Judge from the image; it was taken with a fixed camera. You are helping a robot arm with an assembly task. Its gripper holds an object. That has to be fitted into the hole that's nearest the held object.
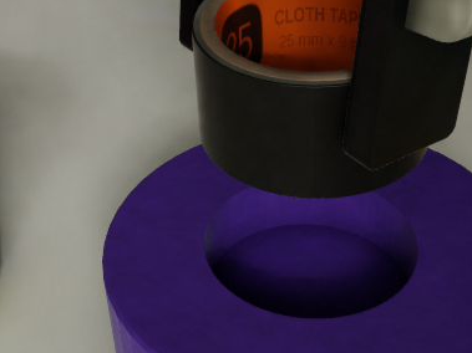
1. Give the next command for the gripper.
It's lined up and straight, so push it straight in.
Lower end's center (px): (312, 127)
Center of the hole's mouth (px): (308, 241)
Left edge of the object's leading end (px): (198, 127)
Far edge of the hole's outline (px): (309, 176)
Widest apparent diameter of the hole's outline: 214 px
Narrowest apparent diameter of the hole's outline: 141 px
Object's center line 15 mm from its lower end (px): (313, 65)
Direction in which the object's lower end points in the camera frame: [0.10, 0.78, 0.62]
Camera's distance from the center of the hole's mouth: 21.9 cm
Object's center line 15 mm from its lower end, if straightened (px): (313, 65)
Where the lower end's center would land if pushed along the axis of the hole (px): (310, 242)
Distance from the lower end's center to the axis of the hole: 0 mm
